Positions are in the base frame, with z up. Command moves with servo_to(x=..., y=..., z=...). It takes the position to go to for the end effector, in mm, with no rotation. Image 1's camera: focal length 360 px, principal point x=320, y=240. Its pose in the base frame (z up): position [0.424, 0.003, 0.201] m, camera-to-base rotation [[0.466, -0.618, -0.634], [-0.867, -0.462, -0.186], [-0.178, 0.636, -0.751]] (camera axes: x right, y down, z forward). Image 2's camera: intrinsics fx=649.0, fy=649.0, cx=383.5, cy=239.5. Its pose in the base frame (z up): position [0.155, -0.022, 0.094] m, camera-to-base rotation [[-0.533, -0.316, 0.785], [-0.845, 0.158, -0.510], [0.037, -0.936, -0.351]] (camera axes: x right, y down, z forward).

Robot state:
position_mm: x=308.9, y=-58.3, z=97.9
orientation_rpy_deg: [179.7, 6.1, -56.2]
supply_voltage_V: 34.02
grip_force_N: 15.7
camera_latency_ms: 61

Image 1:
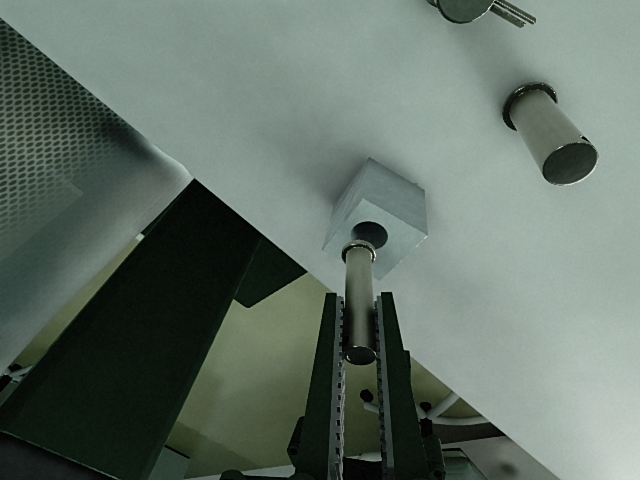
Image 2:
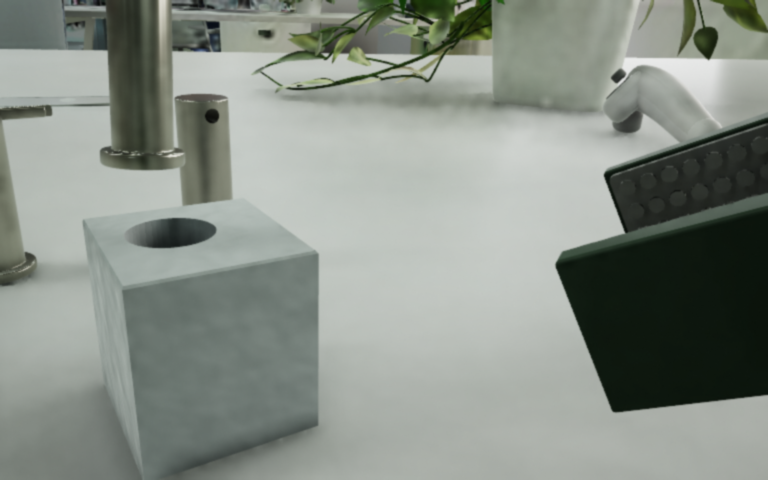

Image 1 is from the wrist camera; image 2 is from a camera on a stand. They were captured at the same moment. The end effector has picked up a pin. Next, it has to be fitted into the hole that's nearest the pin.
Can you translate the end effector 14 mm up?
servo_to(x=308.9, y=-58.3, z=111.9)

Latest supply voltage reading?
34.02 V
